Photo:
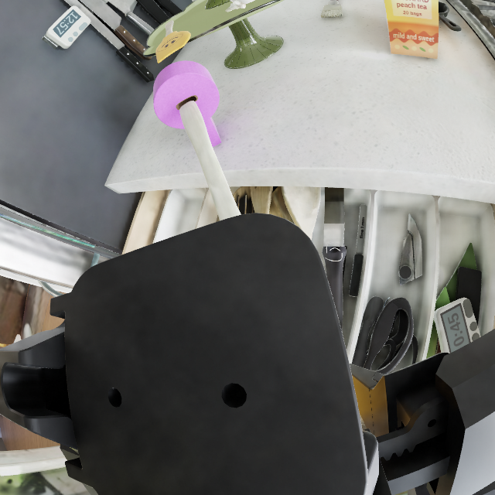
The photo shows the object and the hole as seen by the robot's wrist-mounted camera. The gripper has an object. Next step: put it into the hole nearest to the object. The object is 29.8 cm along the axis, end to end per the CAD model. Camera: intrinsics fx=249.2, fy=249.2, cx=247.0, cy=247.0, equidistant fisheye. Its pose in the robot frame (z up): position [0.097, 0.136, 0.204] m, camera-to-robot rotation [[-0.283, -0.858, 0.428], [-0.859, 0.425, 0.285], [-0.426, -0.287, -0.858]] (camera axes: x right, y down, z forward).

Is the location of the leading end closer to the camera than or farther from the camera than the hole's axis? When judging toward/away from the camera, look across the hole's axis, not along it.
Closer
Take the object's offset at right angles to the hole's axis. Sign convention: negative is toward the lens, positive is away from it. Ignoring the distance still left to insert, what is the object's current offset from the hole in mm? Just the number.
-6.3
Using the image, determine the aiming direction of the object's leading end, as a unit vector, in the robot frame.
[1.00, 0.02, 0.10]
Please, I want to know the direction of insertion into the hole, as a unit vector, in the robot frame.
[1.00, 0.00, 0.00]
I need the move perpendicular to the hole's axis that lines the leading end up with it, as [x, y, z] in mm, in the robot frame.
[0.0, 1.9, -6.0]
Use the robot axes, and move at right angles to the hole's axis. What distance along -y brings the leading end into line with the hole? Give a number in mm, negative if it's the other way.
-1.9
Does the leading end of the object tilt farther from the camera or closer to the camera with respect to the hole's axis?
Closer
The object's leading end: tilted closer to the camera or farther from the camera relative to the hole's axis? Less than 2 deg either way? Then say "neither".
Closer
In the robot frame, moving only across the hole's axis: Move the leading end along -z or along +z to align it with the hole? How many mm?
-z, 6.0 mm
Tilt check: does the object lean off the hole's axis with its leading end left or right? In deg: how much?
Left, 3 deg
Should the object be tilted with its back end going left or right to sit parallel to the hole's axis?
Left
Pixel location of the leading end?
(186, 104)
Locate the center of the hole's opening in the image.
(186, 102)
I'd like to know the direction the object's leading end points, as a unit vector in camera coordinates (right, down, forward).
[-0.34, -0.87, 0.35]
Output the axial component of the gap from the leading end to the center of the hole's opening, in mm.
15.1 mm
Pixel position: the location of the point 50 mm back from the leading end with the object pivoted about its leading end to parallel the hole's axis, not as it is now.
(192, 129)
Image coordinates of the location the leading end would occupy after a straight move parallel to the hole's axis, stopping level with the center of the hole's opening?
(185, 98)
